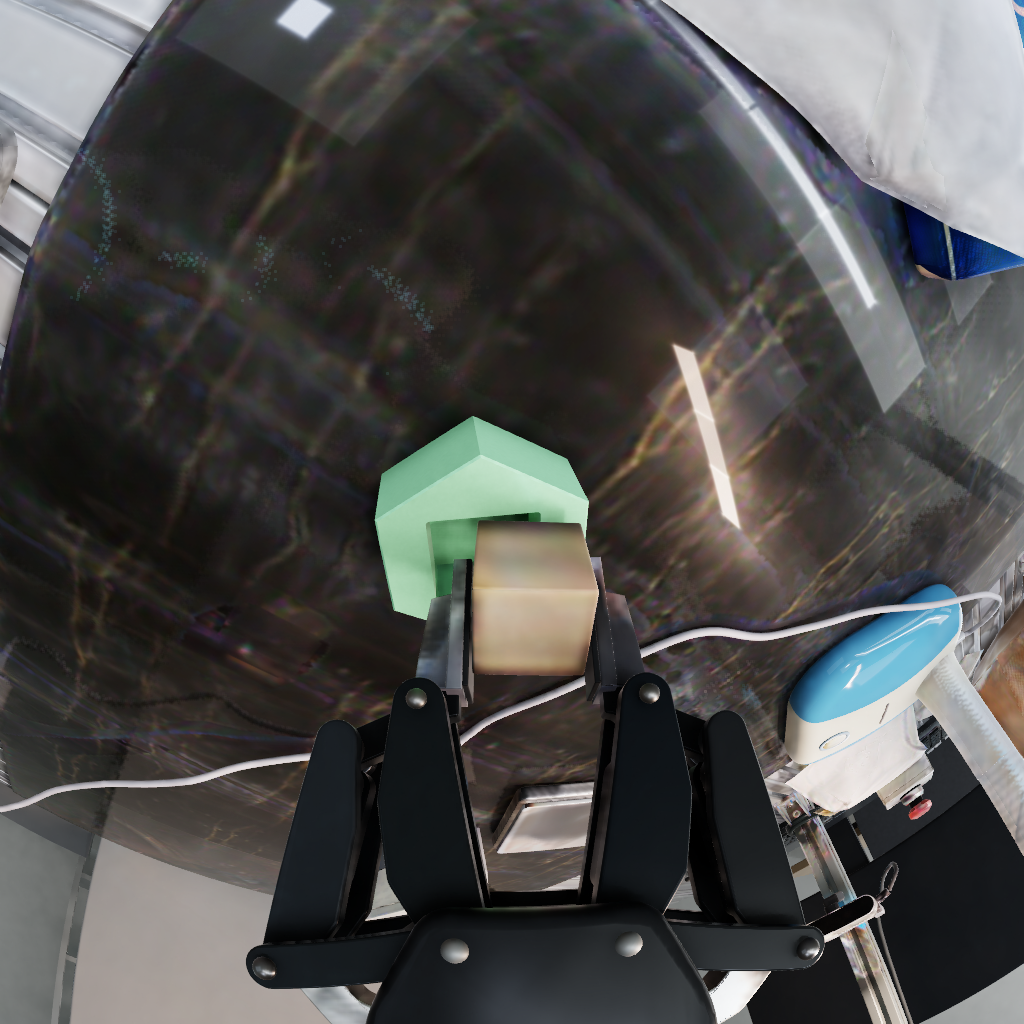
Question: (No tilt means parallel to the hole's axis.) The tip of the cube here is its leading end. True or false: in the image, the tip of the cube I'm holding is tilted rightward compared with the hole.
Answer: True
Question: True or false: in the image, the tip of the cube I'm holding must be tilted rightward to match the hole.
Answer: False
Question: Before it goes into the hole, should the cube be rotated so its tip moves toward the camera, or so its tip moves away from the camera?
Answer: It should be rotated so its tip moves toward the camera.
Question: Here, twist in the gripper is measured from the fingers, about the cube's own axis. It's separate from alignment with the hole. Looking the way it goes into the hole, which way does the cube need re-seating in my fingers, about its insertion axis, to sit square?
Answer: Counterclockwise
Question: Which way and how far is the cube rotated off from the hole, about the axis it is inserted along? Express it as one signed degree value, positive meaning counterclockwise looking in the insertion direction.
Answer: -3°
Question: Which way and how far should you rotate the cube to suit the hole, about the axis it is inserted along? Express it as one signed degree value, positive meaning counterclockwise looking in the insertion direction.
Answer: +3°
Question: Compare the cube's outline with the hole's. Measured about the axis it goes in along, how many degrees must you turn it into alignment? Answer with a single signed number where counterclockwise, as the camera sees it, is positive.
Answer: +3 degrees
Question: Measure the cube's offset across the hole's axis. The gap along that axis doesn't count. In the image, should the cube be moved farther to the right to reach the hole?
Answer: No
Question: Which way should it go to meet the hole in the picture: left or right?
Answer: Left
